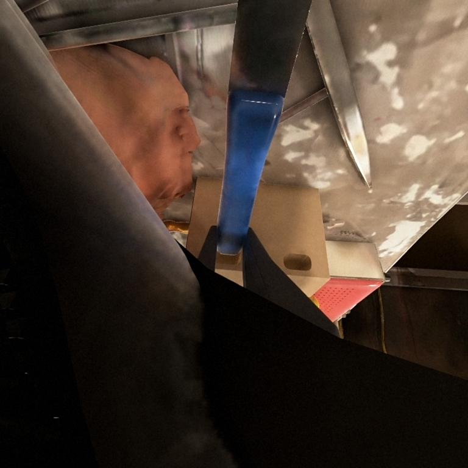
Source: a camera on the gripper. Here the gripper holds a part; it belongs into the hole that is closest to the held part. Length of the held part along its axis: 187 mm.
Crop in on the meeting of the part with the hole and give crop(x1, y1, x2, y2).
crop(170, 180, 290, 300)
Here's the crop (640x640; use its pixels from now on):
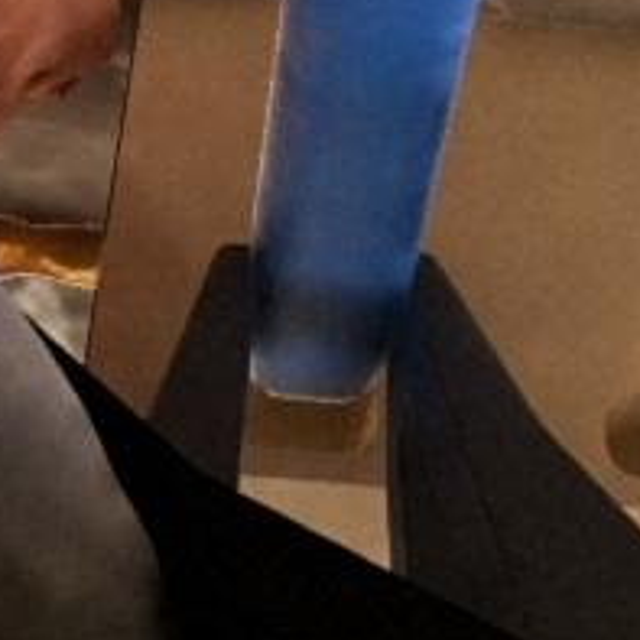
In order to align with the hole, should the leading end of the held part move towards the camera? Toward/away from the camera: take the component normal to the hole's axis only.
No
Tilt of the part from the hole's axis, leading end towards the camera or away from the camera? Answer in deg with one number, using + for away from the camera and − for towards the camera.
0
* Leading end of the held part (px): [309, 380]
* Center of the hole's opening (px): [301, 405]
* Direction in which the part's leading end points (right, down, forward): [-0.10, 0.49, 0.86]
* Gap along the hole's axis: 10.7 mm
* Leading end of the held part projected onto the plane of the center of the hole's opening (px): [302, 420]
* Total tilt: 1°
